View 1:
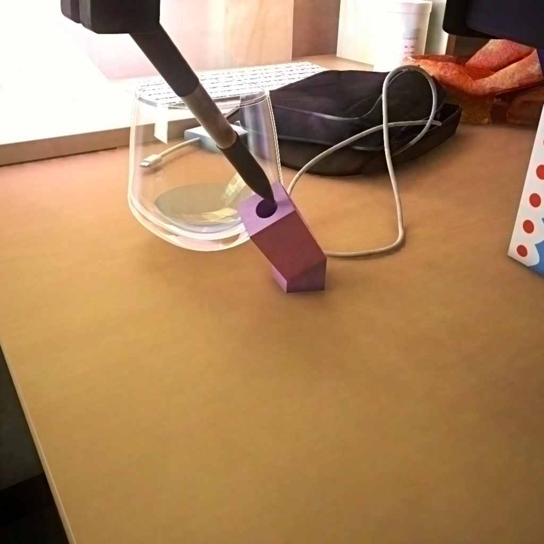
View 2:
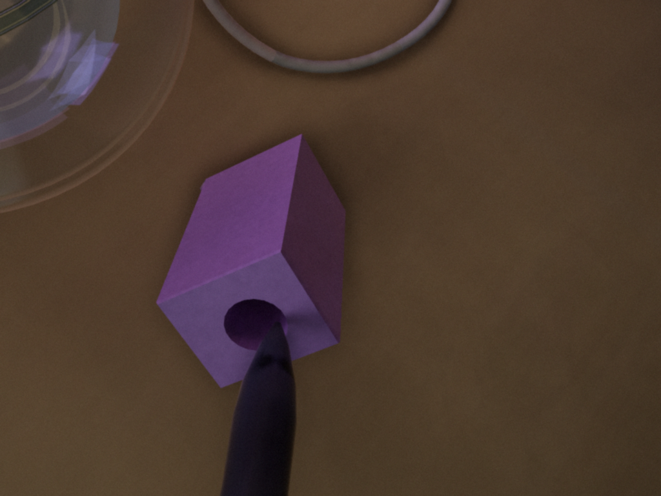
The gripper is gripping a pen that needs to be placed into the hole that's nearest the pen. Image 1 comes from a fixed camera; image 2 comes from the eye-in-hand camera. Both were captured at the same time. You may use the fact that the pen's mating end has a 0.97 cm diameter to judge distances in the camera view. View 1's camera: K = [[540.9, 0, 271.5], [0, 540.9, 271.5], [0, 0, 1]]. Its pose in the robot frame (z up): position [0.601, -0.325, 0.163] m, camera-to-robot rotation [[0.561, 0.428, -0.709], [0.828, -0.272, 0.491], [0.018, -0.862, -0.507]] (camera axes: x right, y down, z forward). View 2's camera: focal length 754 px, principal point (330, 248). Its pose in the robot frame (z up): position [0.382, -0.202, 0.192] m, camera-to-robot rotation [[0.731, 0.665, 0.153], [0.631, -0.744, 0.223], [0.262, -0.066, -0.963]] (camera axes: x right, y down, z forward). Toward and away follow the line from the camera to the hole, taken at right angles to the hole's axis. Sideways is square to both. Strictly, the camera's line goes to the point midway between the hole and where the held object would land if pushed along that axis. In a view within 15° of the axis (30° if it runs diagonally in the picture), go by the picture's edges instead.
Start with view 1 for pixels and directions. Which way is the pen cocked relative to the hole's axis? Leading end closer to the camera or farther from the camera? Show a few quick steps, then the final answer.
If it were straight, the pen would be seen about 40° from end-on
It's seen about 38° from end-on
Its tail end leans 40 - 38 = 2° closer to the camera, so its leading end points farther from the camera
Answer: Farther
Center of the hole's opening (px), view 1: (266, 208)
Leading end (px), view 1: (273, 202)
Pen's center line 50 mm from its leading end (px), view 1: (227, 140)
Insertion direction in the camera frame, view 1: [0.38, 0.43, 0.82]
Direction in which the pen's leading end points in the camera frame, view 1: [0.37, 0.39, 0.84]
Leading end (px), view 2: (277, 324)
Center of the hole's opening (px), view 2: (255, 325)
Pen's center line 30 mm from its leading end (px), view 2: (259, 459)
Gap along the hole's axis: 1.7 mm
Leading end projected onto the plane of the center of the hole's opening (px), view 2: (278, 318)
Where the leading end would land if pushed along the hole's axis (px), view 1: (274, 204)

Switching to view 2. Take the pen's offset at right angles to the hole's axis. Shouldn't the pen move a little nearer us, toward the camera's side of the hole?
No

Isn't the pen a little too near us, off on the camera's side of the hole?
Yes
